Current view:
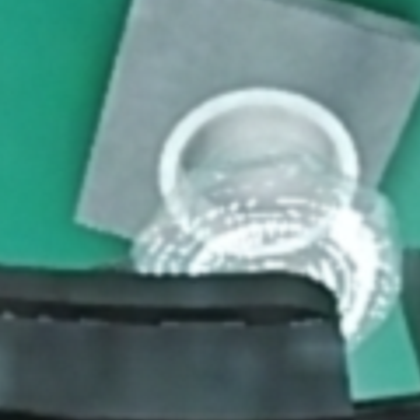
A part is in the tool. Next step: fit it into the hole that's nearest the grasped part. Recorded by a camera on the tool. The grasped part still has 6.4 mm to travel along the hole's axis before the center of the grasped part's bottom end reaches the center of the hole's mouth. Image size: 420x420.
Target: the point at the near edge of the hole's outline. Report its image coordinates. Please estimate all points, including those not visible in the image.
(253, 104)
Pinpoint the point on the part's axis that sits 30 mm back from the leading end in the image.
(269, 261)
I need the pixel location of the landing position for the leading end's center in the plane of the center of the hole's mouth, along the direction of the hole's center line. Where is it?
(263, 185)
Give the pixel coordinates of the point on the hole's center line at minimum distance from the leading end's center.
(259, 190)
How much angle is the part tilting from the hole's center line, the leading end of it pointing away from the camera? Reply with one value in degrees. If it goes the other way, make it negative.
0.1
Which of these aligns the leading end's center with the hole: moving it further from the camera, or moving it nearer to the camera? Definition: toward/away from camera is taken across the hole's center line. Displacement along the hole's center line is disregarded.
nearer
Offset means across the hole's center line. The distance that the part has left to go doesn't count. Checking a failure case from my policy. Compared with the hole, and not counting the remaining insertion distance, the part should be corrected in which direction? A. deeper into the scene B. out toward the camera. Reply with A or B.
B
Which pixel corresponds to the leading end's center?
(264, 196)
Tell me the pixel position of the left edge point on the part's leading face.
(191, 200)
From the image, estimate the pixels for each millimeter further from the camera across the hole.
2.9
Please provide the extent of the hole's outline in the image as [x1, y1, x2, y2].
[175, 104, 341, 245]
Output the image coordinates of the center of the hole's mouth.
(259, 179)
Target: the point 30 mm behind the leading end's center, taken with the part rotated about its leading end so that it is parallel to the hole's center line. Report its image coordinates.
(269, 261)
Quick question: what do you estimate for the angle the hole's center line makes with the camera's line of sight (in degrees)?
31.5°
